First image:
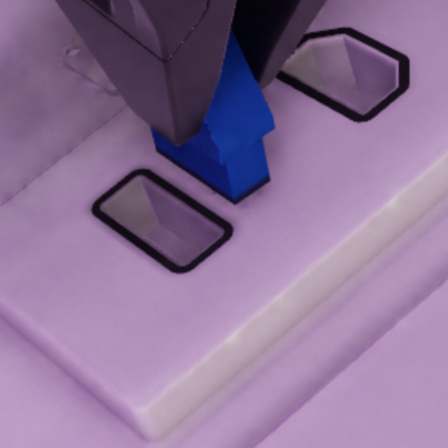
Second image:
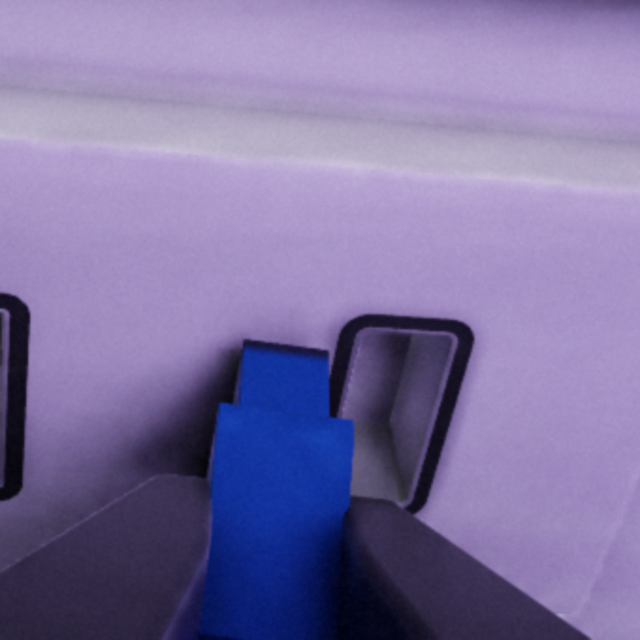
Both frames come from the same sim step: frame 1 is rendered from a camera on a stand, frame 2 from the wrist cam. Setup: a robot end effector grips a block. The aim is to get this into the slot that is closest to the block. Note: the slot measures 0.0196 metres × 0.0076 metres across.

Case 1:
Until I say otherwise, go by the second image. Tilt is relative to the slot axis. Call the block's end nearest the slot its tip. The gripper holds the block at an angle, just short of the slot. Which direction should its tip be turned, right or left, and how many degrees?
Left, 6 degrees
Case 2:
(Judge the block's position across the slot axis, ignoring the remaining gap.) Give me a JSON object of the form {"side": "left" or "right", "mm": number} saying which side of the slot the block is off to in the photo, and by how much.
{"side": "left", "mm": 9.6}
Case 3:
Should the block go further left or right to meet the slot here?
right
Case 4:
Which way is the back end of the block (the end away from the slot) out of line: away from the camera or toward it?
Toward it
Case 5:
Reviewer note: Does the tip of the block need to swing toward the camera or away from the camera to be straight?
The tip needs to swing 3° toward the camera.
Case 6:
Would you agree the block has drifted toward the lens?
Yes
